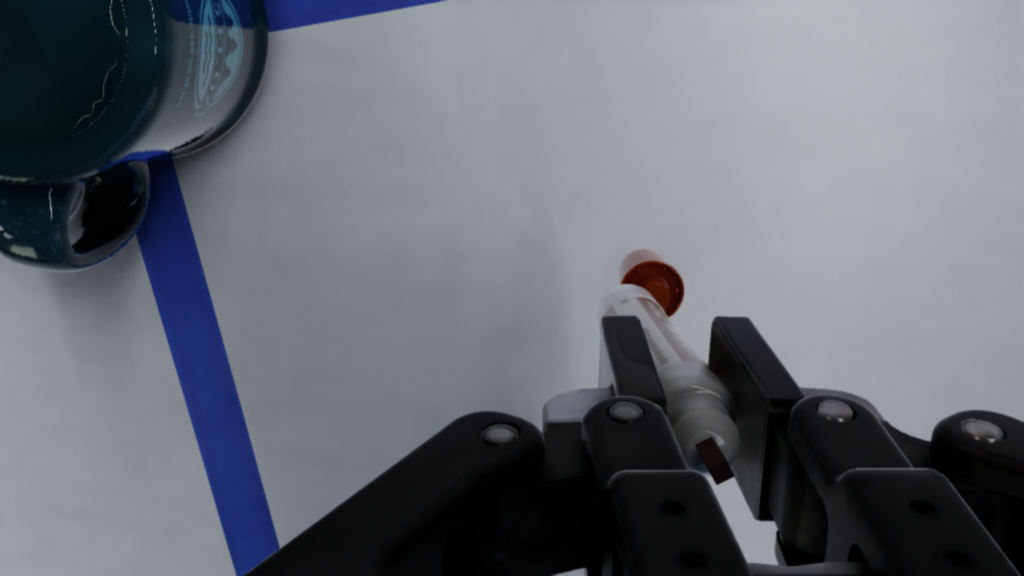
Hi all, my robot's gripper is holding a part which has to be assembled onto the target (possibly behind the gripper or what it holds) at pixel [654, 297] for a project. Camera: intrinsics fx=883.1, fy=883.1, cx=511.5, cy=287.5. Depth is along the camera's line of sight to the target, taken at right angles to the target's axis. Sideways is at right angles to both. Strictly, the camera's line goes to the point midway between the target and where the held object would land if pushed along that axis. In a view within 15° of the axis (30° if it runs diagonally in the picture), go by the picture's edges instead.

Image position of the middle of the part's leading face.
(626, 315)
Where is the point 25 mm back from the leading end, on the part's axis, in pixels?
(639, 336)
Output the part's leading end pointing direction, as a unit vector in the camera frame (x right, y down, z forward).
[0.00, -0.18, 0.98]
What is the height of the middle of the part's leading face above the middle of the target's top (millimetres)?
2.4
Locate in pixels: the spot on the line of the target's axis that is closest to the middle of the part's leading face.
(655, 300)
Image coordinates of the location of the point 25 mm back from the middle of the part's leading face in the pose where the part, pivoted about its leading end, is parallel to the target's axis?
(635, 345)
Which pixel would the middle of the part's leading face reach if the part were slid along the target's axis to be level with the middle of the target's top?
(625, 312)
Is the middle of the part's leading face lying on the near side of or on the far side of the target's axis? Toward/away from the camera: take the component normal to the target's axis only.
far side
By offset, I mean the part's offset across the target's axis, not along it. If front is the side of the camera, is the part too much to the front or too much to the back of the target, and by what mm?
Too much to the back, 1.2 mm.
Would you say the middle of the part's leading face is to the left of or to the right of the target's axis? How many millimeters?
8.9 mm left
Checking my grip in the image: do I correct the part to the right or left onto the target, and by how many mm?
Right, 8.9 mm
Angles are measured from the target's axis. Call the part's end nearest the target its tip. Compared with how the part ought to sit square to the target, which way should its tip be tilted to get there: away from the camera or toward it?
Toward it
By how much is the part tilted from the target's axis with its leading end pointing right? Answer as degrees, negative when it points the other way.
-4
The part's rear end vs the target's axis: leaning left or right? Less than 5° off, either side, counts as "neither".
neither
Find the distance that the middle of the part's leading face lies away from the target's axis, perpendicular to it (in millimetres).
9.0
